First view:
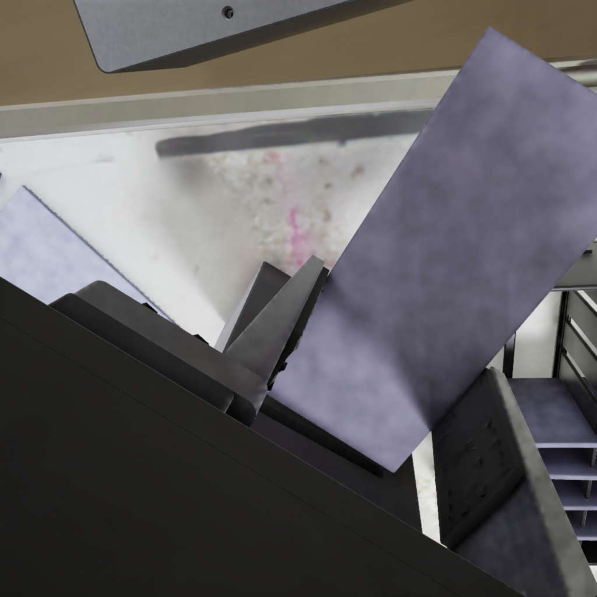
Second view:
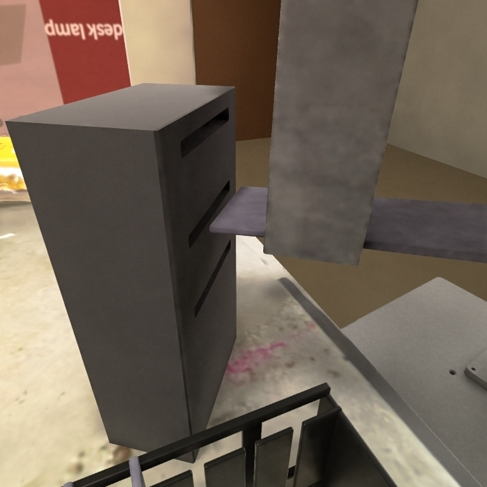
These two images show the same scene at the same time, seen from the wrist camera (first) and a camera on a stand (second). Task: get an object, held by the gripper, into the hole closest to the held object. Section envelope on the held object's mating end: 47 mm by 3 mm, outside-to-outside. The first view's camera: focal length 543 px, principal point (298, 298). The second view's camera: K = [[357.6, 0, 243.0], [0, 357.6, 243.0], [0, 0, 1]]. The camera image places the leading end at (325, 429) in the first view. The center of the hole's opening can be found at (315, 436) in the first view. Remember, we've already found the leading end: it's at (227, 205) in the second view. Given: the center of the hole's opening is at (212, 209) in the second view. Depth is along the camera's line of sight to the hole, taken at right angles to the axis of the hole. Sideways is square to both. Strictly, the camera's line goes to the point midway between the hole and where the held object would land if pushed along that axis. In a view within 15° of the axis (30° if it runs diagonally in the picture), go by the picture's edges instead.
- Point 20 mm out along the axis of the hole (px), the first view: (352, 390)
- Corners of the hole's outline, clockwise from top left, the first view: (245, 392), (382, 468), (383, 480), (242, 402)
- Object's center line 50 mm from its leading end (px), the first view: (425, 295)
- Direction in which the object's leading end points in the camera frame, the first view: [-0.49, 0.78, 0.40]
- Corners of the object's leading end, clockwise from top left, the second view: (240, 186), (239, 192), (209, 232), (209, 224)
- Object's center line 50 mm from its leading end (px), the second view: (374, 219)
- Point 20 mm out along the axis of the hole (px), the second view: (267, 215)
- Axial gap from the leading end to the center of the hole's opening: 6 mm
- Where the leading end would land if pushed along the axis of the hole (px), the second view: (212, 204)
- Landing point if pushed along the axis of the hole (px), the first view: (315, 441)
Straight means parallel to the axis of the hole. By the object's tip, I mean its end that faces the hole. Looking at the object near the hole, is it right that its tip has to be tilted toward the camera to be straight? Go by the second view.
No
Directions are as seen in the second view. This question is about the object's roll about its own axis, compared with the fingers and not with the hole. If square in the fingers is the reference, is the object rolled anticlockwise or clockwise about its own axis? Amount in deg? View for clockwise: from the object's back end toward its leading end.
Clockwise, 1 degree
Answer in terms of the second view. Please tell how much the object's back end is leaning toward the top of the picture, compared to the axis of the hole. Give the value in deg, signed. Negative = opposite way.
+1
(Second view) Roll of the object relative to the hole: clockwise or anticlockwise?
Clockwise
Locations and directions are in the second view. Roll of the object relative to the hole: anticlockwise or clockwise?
Clockwise
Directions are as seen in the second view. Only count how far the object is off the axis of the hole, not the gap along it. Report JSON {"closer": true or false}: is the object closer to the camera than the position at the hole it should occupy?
{"closer": true}
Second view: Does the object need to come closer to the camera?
No.
